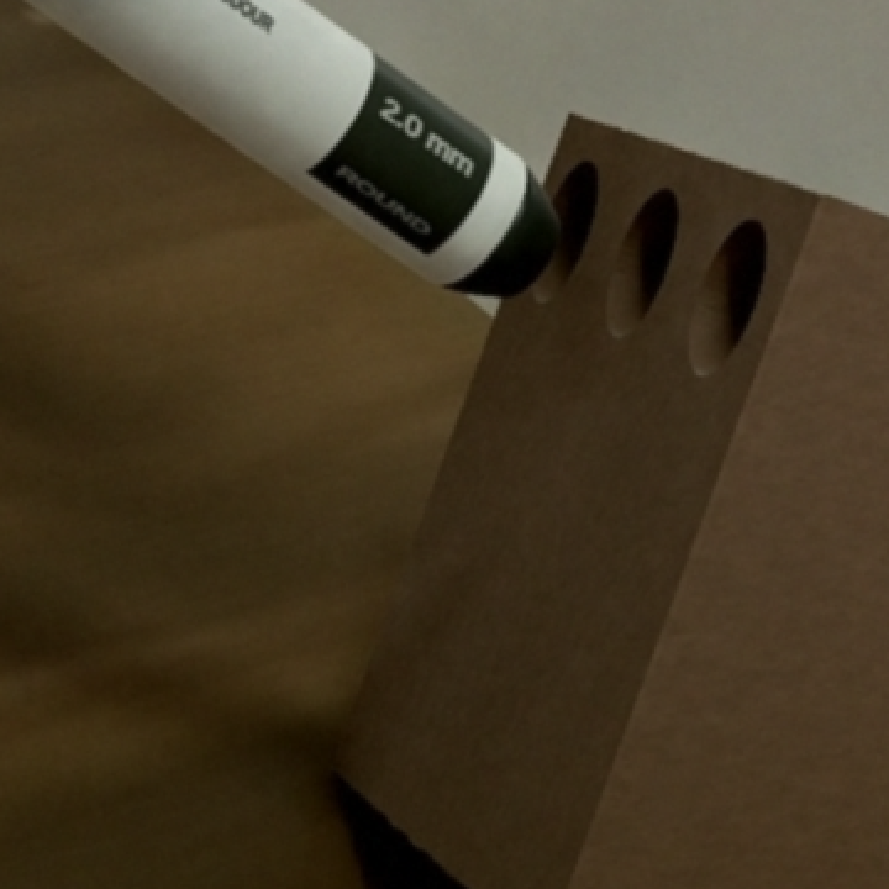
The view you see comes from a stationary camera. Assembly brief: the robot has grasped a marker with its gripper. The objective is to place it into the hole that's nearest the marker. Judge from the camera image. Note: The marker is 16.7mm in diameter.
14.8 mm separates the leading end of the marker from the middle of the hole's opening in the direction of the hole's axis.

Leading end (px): (530, 258)
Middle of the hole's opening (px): (641, 262)
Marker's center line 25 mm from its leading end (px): (356, 136)
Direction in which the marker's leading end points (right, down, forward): [0.74, 0.51, 0.45]
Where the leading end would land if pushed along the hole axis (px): (651, 301)
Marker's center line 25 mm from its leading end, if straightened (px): (320, 184)
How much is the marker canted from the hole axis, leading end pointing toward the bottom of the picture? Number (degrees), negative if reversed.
14
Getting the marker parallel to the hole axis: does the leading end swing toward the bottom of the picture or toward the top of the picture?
Up
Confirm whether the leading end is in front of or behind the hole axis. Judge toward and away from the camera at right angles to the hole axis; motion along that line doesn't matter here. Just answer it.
In front
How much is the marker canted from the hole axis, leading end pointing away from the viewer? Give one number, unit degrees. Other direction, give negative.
8
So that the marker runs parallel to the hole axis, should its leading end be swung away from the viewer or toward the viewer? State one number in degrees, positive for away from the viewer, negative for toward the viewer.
-8
